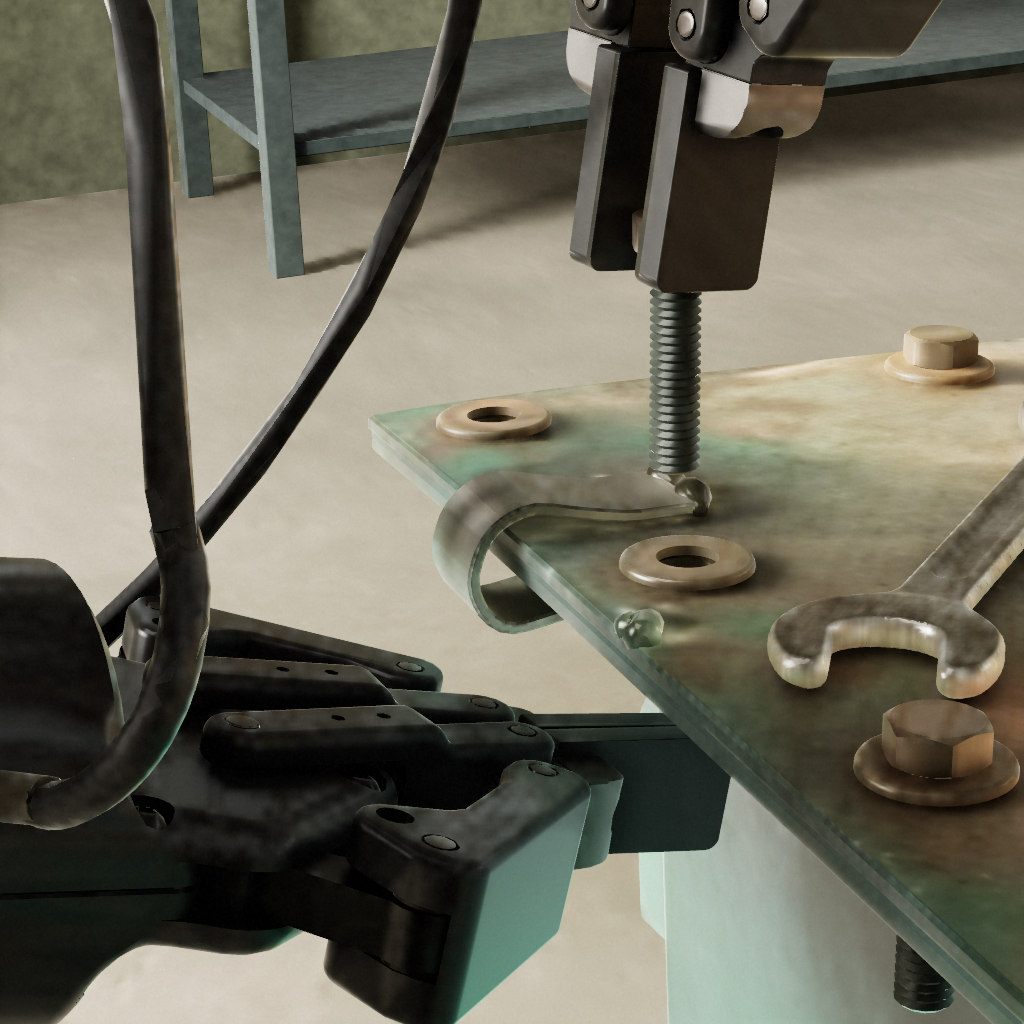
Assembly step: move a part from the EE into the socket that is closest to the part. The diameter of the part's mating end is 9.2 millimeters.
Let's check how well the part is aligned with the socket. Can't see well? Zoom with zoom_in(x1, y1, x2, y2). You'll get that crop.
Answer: zoom_in(560, 280, 920, 640)
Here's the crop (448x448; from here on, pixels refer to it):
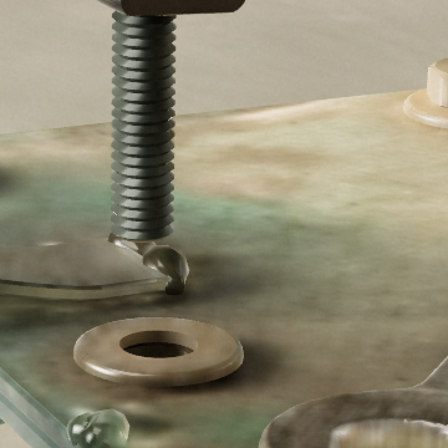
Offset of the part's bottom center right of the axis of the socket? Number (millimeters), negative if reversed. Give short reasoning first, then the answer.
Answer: Bottom at (142, 234), socket at (158, 344)
Gap along the axis ≈ 13.2 mm
Pushed straight in, it lands at (140, 321)
Its miss has a component of 18.3 px left
Scale that way ≈ 7.02 px/mm
Offset = 18.3 / 7.02 = 2.6 mm
Answer: -2.6
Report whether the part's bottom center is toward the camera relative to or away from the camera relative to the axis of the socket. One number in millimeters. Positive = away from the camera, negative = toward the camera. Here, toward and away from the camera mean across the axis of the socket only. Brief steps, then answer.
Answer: Bottom at (142, 234), socket at (158, 344)
Gap along the axis ≈ 13.2 mm
Pushed straight in, it lands at (140, 321)
Its miss has a component of 23.0 px away from the camera
Scale that way ≈ 2.4 px/mm
Offset = 23.0 / 2.4 = 9.6 mm
Answer: 9.6
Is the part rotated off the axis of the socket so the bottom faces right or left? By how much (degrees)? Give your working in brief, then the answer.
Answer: Bottom at (142, 234)
30 mm back along its center line: (144, 31)
If it were straight, that would be at (145, 30)
The difference has a component of 1.5 px left
At about 7.17 px/mm, that's 1.5 / 7.17 = 0.2 mm
Its top leans asin(0.2 / 30) = 0° that way
Answer: 0 degrees
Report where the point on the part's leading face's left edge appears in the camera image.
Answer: (109, 233)
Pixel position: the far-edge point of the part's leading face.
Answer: (142, 223)
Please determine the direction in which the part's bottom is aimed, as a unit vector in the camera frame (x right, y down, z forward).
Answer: [0.01, 0.94, 0.35]
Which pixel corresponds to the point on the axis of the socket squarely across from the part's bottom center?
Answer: (160, 255)
